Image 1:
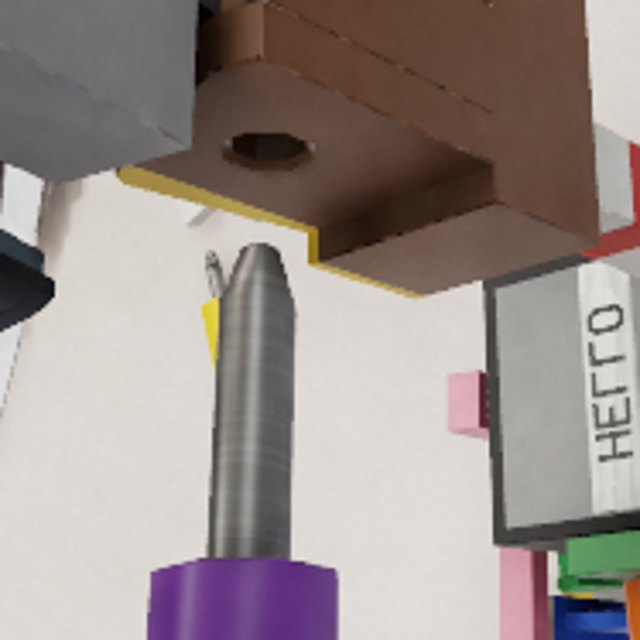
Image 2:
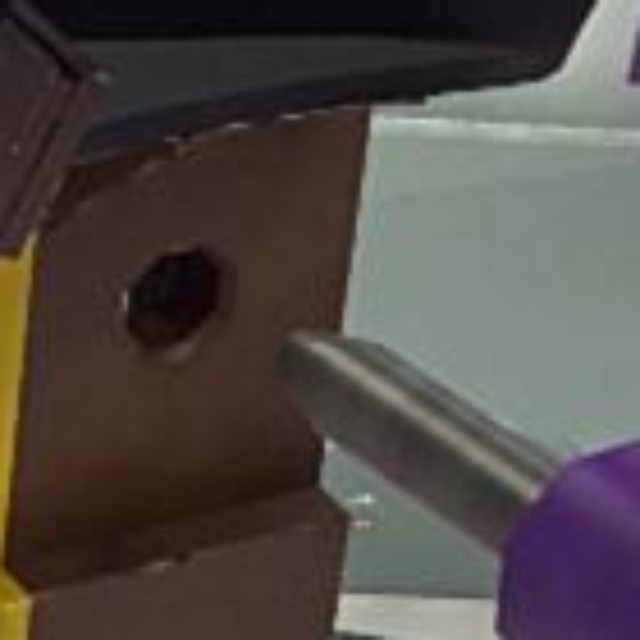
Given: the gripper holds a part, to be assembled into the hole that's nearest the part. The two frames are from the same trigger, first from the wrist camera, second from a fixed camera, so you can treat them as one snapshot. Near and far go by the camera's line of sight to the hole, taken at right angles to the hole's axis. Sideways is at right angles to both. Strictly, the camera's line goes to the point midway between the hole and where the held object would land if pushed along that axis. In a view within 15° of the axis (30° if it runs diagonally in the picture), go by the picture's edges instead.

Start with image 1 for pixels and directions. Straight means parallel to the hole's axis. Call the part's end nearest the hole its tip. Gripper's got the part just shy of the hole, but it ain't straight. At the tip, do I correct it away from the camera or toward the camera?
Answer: Toward
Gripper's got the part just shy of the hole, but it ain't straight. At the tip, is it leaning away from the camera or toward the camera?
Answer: Away
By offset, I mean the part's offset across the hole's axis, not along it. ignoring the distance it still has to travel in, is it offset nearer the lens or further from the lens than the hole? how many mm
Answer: nearer the lens, 3.0 mm
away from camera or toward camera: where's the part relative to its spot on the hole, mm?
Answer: toward camera, 3.0 mm
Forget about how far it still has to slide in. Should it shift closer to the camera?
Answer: No
